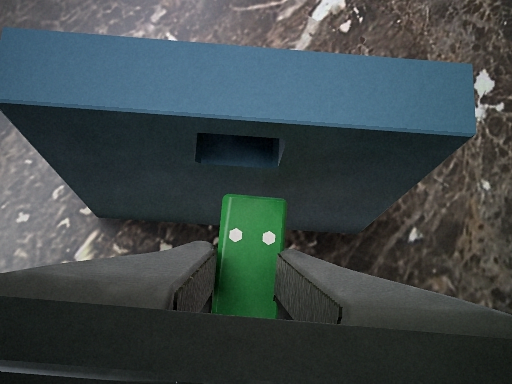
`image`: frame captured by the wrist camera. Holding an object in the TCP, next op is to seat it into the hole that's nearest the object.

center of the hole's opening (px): (237, 151)
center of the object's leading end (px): (254, 202)
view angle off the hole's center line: 70.0 degrees
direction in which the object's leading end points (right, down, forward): [0.08, -0.97, 0.25]
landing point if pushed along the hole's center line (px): (256, 164)

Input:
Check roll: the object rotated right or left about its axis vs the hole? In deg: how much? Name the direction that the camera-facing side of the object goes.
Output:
0.9 degrees left

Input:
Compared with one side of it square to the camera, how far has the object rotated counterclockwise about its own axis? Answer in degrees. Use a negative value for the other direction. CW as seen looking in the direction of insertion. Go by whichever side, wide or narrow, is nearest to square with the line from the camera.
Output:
-1.3

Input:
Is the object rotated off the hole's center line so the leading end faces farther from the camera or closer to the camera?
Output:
closer

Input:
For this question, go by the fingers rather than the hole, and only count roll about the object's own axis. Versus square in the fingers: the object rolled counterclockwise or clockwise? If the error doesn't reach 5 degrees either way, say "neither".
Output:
neither

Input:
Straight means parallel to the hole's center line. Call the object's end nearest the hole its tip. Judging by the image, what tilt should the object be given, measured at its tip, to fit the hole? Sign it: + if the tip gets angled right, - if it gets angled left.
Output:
-1.5°

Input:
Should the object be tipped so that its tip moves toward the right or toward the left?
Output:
Its tip should move toward the left.

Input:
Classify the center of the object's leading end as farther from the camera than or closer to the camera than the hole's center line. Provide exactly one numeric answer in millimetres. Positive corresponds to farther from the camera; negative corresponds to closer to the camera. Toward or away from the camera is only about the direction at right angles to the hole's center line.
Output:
+7

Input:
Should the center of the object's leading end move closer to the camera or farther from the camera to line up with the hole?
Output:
closer

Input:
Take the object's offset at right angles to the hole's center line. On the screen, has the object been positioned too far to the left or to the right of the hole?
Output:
It has been positioned too far to the right.
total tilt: 2.3 degrees
